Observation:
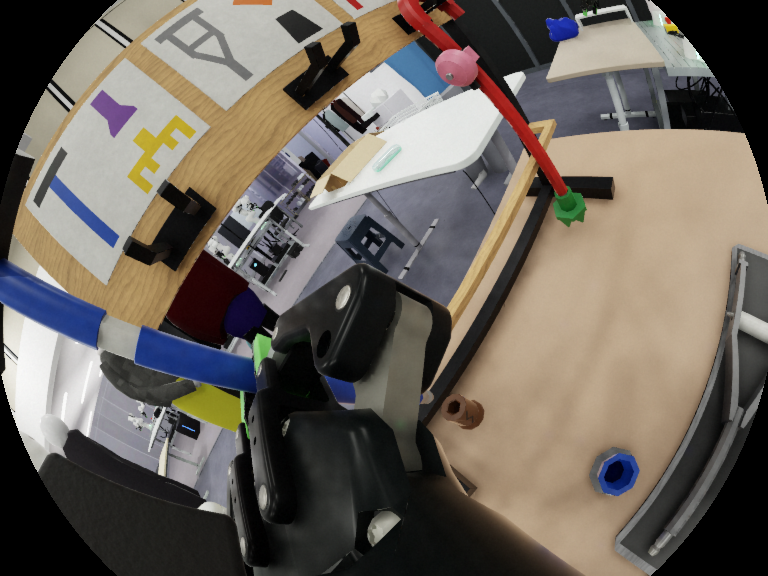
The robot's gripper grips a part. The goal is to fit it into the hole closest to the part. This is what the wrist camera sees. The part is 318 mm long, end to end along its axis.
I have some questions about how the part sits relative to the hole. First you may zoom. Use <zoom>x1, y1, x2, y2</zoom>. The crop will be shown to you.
<zoom>400, 350, 500, 450</zoom>
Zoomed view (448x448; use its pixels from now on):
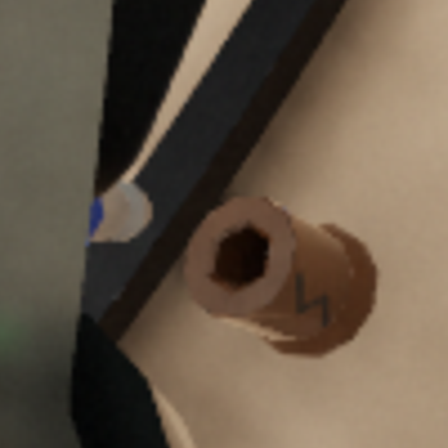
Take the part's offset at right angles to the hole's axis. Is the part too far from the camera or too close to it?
Too far from the camera, by 4.1 mm.
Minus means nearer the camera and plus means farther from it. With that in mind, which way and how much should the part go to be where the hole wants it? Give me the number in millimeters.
-4.1 mm
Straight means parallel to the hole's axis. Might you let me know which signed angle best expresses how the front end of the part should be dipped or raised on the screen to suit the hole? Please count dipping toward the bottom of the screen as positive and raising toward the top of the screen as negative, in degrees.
+12.0°
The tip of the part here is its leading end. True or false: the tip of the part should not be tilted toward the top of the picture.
True
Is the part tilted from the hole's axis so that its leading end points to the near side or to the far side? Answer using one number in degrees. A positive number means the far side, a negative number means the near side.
7.6
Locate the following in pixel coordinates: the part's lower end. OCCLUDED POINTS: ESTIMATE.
(134, 211)
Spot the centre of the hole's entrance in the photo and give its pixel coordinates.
(236, 255)
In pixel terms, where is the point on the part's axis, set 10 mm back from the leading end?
(107, 210)
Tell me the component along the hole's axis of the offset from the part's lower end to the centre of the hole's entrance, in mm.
36.0 mm
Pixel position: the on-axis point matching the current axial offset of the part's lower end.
(151, 215)
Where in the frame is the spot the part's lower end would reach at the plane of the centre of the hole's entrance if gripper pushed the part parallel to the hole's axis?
(221, 251)
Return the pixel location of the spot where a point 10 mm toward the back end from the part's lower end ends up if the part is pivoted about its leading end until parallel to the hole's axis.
(106, 198)
